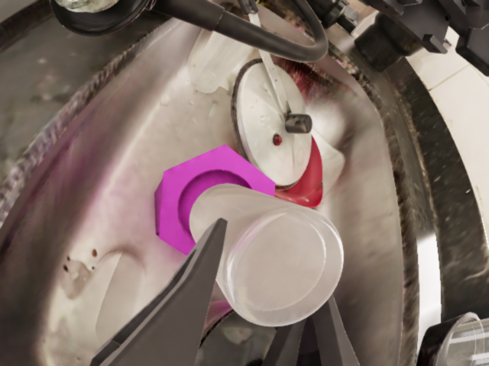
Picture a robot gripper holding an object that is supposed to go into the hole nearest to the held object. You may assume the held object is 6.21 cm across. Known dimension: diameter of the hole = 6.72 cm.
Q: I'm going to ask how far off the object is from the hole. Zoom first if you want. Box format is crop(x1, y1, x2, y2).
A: crop(140, 160, 330, 350)
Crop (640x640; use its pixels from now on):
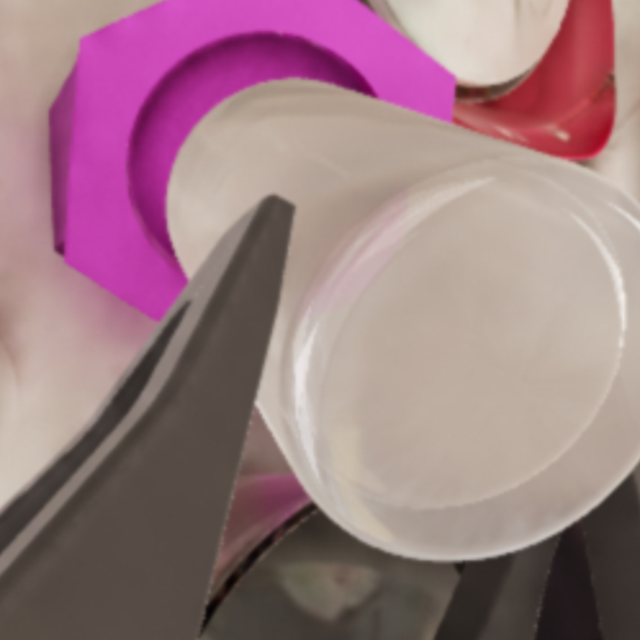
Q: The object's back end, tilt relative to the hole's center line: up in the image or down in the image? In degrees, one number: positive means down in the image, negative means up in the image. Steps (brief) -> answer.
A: Leading end at (293, 205)
50 mm back along its center line: (343, 259)
If it were straight, that would be at (341, 260)
The difference has a component of 1.3 px up in the image
At about 5.11 px/mm, that's 1.3 / 5.11 = 0.3 mm
Its back end leans asin(0.3 / 50) = 0° that way
Answer: 0
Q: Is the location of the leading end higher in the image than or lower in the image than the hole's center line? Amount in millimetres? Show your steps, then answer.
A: Leading end at (293, 205), hole at (264, 169)
Gap along the axis ≈ 2.1 mm
Pushed straight in, it lands at (291, 203)
Its miss has a component of 34.9 px down in the image
Scale that way ≈ 3.98 px/mm
Offset = 34.9 / 3.98 = 8.8 mm
Answer: 8.8 mm lower
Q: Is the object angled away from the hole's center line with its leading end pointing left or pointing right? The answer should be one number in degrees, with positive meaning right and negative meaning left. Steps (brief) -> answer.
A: Leading end at (293, 205)
50 mm back along its center line: (343, 259)
If it were straight, that would be at (341, 260)
The difference has a component of 2.2 px right
At about 5.23 px/mm, that's 2.2 / 5.23 = 0.4 mm
Its back end leans asin(0.4 / 50) = 0° that way
Answer: 0
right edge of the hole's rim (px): (395, 164)
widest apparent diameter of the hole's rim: 272 px
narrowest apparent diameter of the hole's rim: 265 px
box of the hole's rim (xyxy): [126, 31, 395, 300]
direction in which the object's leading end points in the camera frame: [-0.25, -0.05, 0.97]
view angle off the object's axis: 16°
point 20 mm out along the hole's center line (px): (276, 184)
